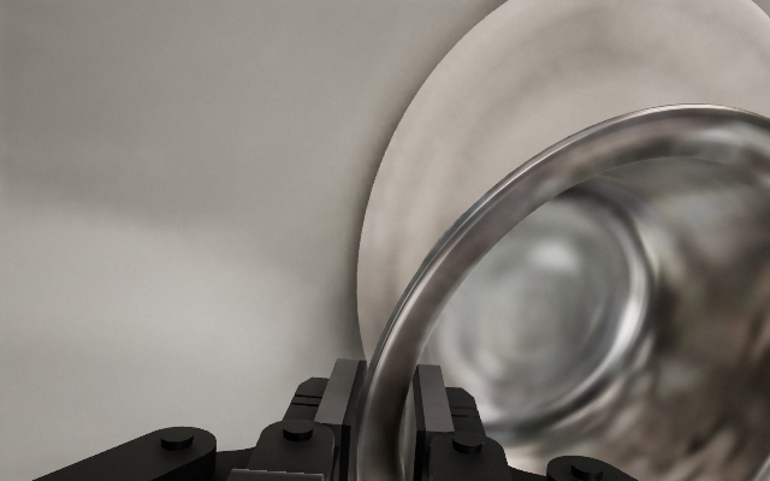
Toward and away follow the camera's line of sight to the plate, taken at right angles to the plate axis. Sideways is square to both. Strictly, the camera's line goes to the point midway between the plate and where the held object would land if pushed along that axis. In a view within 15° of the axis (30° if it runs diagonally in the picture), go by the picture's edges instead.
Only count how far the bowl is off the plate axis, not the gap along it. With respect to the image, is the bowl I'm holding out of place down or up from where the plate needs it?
down

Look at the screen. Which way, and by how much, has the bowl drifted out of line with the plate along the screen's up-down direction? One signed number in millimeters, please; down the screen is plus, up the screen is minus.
+28 mm

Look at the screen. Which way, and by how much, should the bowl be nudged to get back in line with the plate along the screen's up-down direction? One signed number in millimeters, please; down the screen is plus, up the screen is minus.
-28 mm

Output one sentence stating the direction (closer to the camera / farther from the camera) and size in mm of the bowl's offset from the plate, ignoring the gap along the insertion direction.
The bowl is 33 mm closer to the camera.

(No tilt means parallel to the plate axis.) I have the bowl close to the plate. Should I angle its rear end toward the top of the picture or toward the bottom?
Top

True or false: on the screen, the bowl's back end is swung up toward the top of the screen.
False

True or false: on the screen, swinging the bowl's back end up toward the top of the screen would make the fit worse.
False
